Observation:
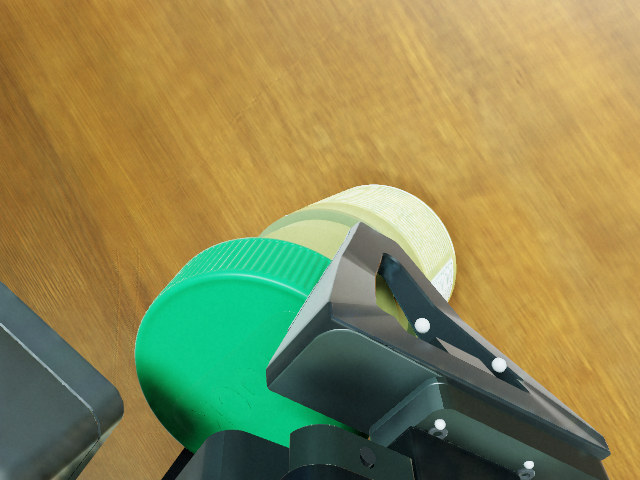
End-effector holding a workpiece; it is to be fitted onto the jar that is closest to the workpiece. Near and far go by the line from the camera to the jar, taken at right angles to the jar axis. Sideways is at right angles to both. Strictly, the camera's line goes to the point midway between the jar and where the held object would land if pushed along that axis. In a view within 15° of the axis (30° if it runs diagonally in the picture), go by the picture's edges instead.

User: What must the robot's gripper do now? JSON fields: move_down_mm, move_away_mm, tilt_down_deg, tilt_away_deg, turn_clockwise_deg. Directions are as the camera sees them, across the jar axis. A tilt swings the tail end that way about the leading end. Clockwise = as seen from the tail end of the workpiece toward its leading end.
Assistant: {"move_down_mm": 0.3, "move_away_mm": -0.2, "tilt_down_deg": -15, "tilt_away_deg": 2, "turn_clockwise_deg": 0}
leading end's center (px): (273, 344)
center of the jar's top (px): (310, 315)
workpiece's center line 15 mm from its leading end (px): (256, 375)
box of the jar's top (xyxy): [232, 225, 399, 400]
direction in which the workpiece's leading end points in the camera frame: [0.22, -0.40, 0.89]
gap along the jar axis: 24.0 mm
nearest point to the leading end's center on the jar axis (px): (274, 344)
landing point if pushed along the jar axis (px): (309, 315)
